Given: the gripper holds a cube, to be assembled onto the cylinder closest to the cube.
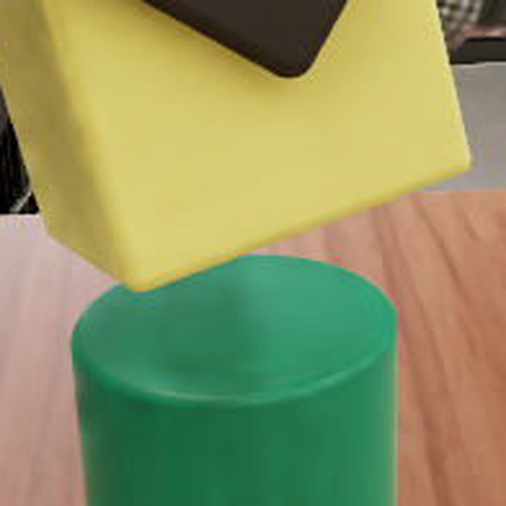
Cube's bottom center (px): (252, 208)
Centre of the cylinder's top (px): (236, 316)
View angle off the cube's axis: 77°
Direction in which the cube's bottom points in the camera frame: [0.23, 0.94, 0.25]
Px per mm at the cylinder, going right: 11.1
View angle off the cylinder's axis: 63°
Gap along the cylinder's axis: 11 mm
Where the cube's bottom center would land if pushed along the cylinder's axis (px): (257, 326)

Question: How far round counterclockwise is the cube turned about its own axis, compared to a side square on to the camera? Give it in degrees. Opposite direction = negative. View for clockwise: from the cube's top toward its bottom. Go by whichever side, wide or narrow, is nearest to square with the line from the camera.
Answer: +17

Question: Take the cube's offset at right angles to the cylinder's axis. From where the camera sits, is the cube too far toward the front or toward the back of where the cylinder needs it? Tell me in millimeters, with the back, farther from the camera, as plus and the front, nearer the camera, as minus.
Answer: -2 mm

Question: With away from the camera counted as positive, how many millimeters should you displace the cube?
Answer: 2 mm

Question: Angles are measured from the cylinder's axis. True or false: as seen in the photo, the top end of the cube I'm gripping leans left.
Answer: True

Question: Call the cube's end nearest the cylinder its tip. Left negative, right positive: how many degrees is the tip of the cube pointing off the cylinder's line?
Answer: 13°

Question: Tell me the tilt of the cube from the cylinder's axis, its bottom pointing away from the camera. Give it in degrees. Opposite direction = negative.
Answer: -9

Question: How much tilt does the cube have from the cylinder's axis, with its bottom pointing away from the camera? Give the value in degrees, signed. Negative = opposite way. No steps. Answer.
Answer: -9
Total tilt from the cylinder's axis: 16°
